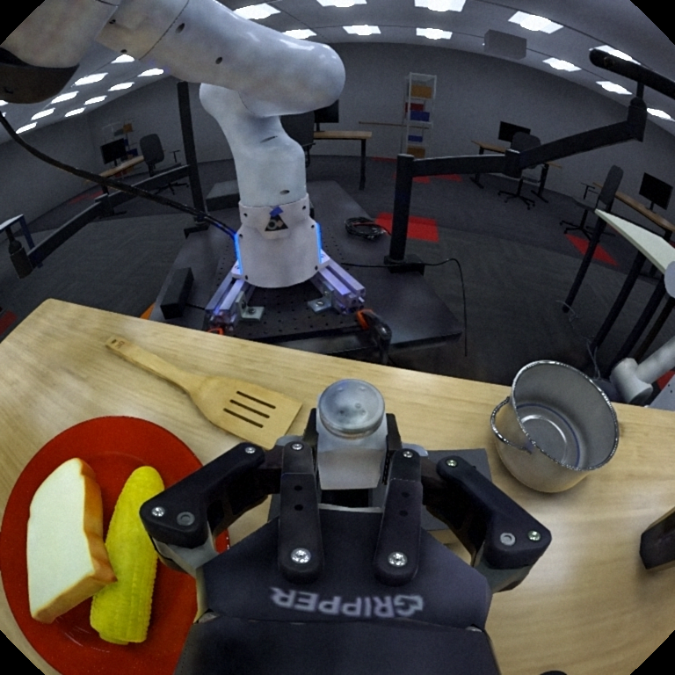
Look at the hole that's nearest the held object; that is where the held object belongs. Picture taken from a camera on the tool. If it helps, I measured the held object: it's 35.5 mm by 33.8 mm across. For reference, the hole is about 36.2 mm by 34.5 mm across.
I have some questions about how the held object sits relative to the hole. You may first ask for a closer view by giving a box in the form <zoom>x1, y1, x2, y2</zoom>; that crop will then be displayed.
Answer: <zoom>230, 390, 410, 570</zoom>
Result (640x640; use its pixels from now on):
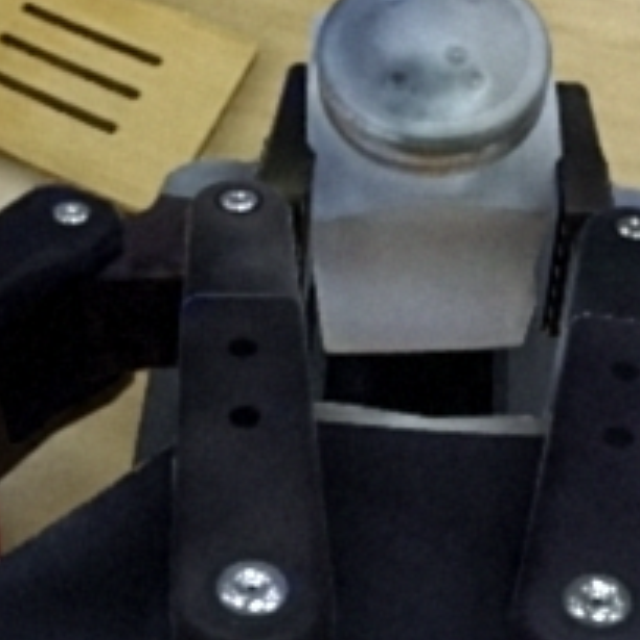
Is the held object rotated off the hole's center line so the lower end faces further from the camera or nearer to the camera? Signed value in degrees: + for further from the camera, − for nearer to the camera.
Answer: 0
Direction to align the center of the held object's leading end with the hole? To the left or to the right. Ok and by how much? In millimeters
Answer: Left, 0.7 mm
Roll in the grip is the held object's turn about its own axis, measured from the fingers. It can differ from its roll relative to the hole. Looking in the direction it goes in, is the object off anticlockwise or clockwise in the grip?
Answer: anticlockwise
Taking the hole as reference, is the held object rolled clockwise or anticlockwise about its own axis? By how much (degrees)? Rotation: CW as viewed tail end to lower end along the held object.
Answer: Anticlockwise, 5 degrees
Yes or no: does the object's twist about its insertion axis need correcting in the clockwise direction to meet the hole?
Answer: Yes
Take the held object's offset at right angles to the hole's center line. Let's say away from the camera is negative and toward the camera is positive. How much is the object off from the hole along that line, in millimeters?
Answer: -16.5 mm
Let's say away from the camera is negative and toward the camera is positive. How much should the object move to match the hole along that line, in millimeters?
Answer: +16.5 mm
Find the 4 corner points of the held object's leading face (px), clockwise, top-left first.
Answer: [325, 178], [506, 173], [523, 347], [324, 354]
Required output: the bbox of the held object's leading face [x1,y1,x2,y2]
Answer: [324, 173, 523, 354]
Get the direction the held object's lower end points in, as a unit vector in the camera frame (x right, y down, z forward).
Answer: [0.00, 0.75, 0.66]
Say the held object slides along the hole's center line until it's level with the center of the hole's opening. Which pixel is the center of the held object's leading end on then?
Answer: [418, 279]
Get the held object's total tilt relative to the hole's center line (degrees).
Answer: 0 degrees
